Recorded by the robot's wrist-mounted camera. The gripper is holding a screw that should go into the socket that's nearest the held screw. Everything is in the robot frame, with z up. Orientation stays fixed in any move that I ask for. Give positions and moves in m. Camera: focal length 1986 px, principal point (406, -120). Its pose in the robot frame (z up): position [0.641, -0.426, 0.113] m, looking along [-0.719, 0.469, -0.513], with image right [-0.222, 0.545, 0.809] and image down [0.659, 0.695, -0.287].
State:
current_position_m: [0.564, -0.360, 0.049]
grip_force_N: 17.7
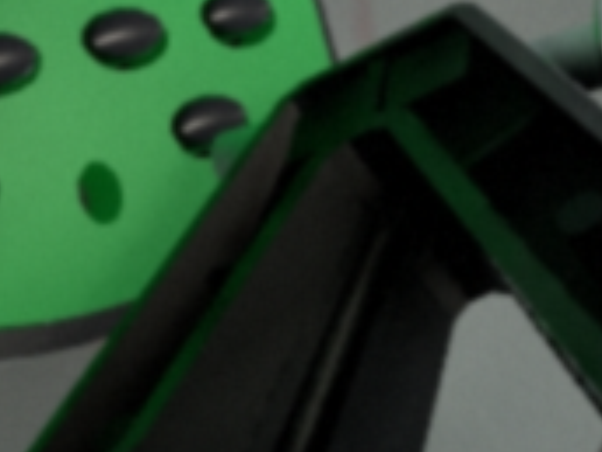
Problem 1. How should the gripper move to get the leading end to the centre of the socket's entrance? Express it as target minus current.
[-0.001, 0.001, -0.013]
